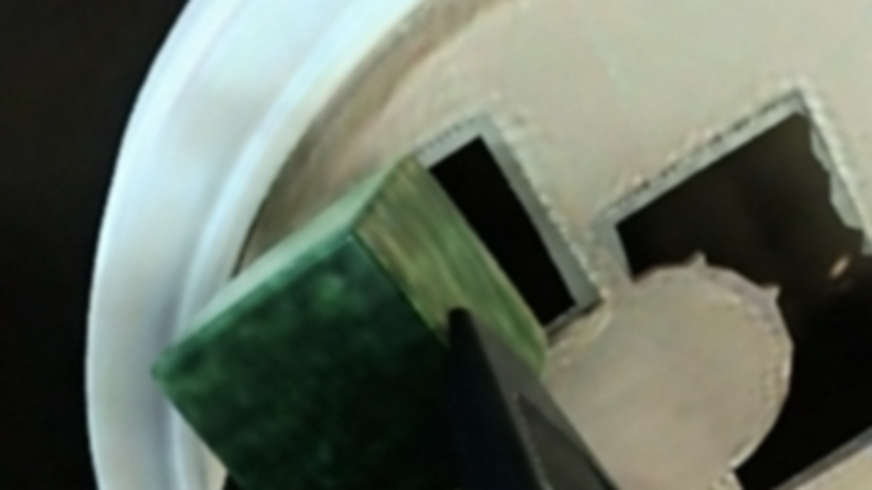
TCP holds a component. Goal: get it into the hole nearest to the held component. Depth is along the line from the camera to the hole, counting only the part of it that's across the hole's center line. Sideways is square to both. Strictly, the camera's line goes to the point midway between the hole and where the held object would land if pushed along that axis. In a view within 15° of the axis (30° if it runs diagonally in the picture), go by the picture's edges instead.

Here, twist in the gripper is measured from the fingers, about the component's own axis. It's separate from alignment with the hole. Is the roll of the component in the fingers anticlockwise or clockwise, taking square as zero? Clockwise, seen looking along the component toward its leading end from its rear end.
Clockwise
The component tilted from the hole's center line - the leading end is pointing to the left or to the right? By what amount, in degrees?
Right, 19.6 degrees
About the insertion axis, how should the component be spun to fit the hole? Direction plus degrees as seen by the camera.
CW 3.8°
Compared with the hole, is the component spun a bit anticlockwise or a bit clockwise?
anticlockwise
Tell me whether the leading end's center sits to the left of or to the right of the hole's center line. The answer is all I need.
Left
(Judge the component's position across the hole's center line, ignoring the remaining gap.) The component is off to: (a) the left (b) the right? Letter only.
a
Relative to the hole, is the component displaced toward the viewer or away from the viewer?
Toward the viewer
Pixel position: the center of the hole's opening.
(437,287)
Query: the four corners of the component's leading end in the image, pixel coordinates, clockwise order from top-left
(232,277), (413,143), (555,339), (369,448)
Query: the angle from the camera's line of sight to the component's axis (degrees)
25.2 degrees
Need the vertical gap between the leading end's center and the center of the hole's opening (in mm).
14 mm
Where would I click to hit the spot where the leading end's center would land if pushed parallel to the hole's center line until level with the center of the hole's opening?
(372,268)
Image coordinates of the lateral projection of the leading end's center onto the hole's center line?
(460,327)
